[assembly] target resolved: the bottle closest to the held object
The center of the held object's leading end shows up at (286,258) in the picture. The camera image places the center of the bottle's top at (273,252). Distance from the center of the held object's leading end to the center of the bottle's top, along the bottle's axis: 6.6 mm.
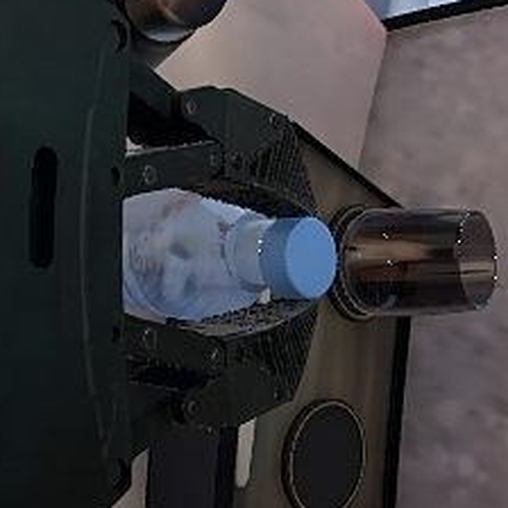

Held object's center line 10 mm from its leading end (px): (305,258)
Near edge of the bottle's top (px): (250,252)
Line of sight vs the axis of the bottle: 45.5°
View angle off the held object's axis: 47.2°
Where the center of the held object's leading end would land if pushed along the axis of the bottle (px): (274,258)
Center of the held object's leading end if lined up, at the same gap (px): (285,251)
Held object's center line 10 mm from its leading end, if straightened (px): (305,258)
